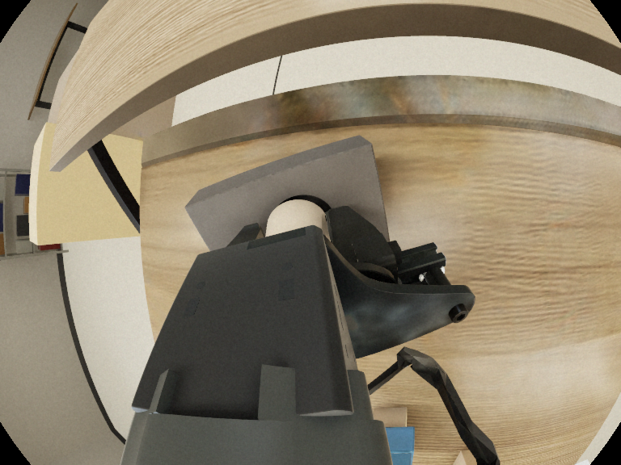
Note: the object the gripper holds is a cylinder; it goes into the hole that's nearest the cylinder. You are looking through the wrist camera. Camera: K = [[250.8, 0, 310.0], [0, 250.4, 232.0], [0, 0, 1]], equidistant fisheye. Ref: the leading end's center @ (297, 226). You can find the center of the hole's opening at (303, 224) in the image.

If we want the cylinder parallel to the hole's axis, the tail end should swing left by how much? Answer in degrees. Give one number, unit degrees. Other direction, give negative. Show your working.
Leading end at (297, 226)
10 mm back along its center line: (298, 237)
If it were straight, that would be at (298, 237)
The difference has a component of 0.0 px right
At about 2.15 px/mm, that's 0.0 / 2.15 = 0.0 mm
Its tail end leans asin(0.0 / 10) = 0° that way
So: 0
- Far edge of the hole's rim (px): (304, 250)
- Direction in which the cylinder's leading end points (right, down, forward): [-0.07, -0.53, 0.84]
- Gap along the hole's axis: 1.9 mm
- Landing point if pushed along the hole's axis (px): (297, 224)
